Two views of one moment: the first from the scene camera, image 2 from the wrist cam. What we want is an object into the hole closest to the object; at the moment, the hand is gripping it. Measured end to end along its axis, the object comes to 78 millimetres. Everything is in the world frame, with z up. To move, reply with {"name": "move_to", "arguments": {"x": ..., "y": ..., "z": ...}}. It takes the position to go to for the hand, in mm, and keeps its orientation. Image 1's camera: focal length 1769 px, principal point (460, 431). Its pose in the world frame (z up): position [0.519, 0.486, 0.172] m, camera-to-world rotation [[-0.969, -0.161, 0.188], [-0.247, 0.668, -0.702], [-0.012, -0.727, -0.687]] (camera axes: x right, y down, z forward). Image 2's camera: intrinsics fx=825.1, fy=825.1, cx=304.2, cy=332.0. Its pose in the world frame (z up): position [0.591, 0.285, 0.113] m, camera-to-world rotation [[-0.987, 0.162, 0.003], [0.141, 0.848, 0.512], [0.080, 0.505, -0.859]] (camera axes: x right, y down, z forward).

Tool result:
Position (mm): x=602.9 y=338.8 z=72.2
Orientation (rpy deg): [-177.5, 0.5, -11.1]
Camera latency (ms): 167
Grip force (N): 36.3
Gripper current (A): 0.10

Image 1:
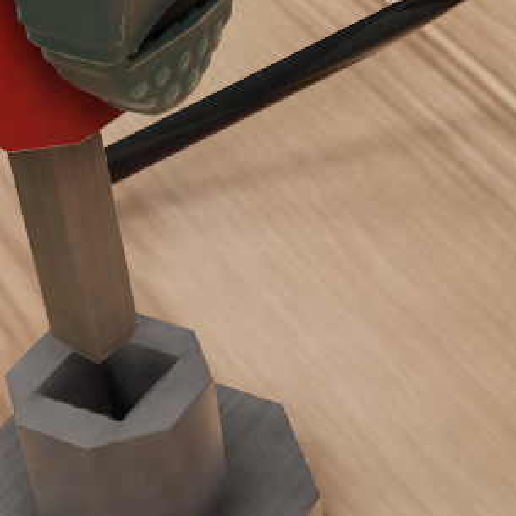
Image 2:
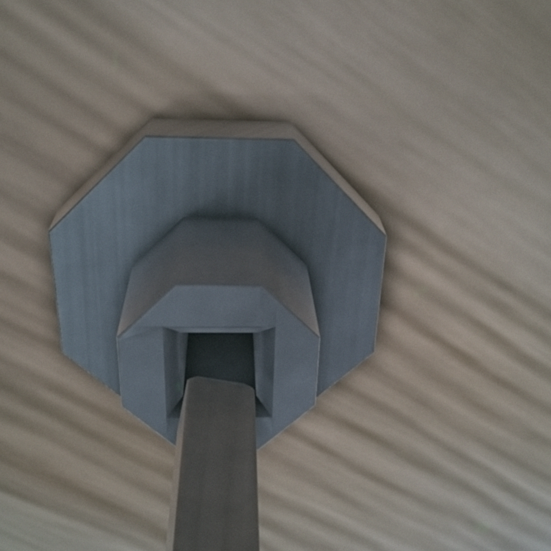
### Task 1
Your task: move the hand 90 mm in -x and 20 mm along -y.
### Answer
{"name": "move_to", "arguments": {"x": 512.9, "y": 318.8, "z": 72.2}}
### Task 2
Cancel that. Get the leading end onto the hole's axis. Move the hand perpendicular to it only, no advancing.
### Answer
{"name": "move_to", "arguments": {"x": 602.5, "y": 338.7, "z": 72.2}}
